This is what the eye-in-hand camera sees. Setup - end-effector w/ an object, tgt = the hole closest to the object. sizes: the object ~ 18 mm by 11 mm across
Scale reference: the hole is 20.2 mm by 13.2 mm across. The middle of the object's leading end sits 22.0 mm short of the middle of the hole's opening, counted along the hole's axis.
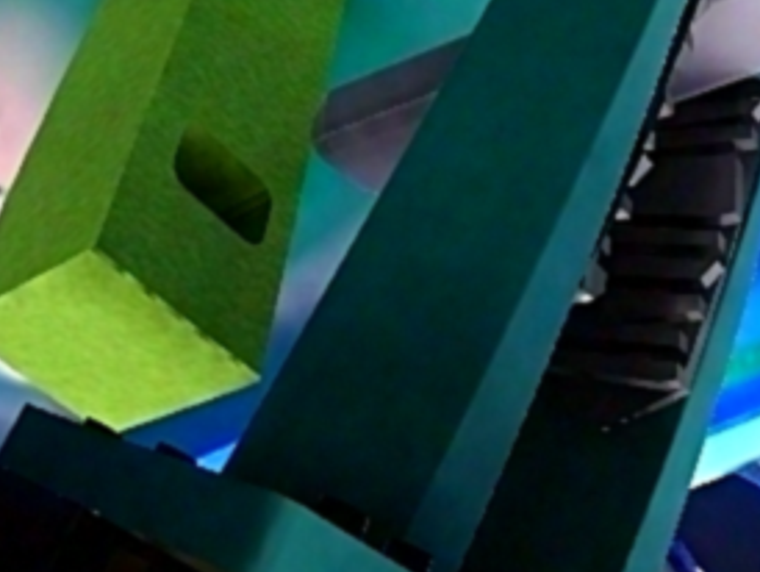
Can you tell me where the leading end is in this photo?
[343, 150]
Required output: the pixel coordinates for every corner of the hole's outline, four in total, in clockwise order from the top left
[189, 113], [275, 192], [260, 253], [168, 173]
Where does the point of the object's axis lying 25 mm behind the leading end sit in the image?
[492, 95]
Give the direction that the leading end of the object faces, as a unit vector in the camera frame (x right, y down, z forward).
[-0.79, 0.29, 0.53]
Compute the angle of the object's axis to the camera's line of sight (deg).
56°
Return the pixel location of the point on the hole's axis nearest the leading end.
[333, 127]
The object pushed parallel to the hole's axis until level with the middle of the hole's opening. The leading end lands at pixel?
[233, 205]
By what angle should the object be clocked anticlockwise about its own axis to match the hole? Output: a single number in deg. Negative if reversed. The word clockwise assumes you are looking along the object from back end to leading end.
-10
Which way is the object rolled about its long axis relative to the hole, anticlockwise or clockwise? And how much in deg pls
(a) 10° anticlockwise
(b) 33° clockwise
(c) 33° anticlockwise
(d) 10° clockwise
a
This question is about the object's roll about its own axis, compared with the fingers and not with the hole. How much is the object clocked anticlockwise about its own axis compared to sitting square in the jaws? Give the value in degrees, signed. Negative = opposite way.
7
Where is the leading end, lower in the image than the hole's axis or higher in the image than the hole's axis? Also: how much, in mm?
lower, 3.6 mm
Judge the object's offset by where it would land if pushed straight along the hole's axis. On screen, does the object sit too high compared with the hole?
No
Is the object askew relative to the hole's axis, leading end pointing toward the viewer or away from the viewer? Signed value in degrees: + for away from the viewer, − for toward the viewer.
3
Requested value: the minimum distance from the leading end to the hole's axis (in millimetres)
3.7 mm
